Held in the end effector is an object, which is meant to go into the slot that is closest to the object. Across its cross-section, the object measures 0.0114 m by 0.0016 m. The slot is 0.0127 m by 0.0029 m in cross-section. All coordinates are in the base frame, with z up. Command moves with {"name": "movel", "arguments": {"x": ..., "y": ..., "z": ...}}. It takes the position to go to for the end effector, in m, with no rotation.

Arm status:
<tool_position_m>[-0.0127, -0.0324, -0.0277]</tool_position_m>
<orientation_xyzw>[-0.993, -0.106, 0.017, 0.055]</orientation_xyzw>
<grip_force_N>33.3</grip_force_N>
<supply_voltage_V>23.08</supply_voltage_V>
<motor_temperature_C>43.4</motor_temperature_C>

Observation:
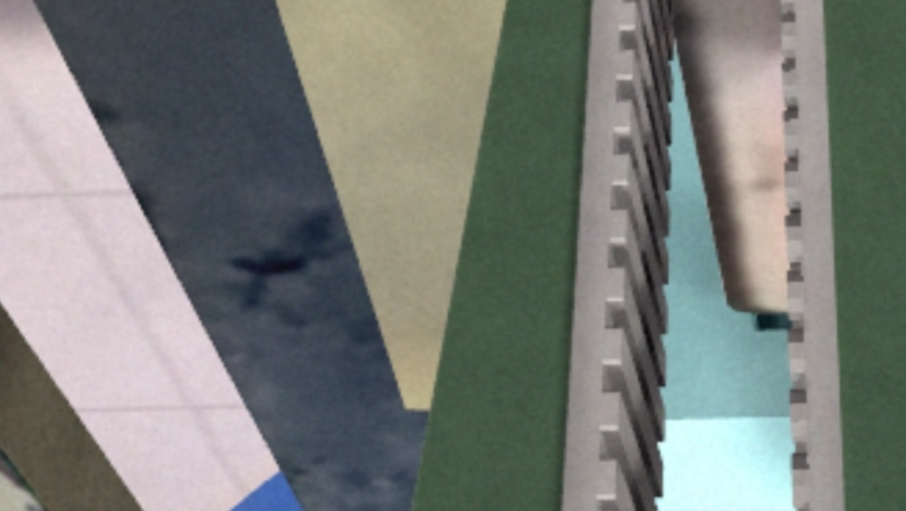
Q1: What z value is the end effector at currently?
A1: -0.0277 m
